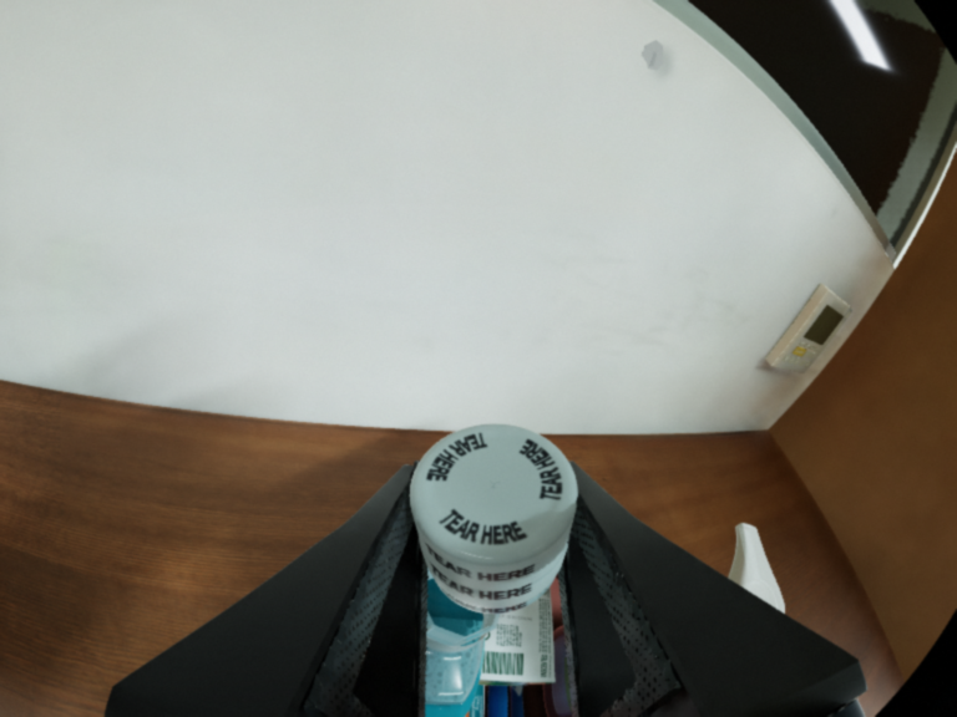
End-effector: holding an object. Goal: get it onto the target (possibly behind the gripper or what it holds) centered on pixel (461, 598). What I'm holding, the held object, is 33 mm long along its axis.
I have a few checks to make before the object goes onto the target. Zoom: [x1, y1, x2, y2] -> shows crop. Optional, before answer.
[310, 367, 660, 717]
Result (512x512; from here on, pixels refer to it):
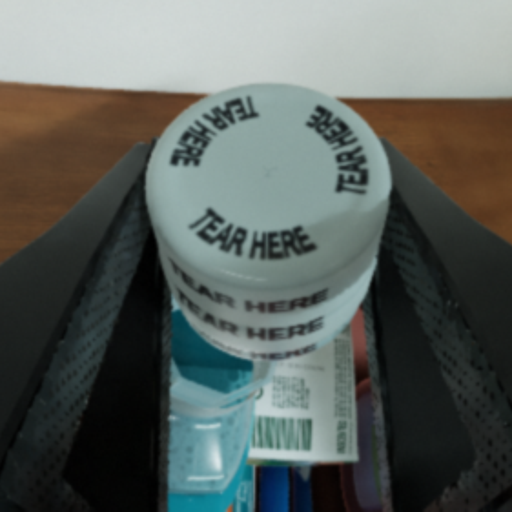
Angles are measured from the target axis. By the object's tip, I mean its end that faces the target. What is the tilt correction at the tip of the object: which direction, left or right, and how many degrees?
Left, 22°
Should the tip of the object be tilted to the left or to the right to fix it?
The tip should be tilted to the left.
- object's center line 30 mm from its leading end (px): (268, 180)
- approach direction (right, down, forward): [-0.34, 0.73, 0.59]
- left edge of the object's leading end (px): (174, 273)
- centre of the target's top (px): (221, 338)
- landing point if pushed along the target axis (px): (223, 319)
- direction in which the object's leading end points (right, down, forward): [0.04, 0.77, 0.63]
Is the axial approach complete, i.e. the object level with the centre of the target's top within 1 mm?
no
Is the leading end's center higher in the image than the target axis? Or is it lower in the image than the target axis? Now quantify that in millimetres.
higher, 4.1 mm
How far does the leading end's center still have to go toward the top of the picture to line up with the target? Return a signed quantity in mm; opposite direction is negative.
-4.1
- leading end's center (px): (269, 273)
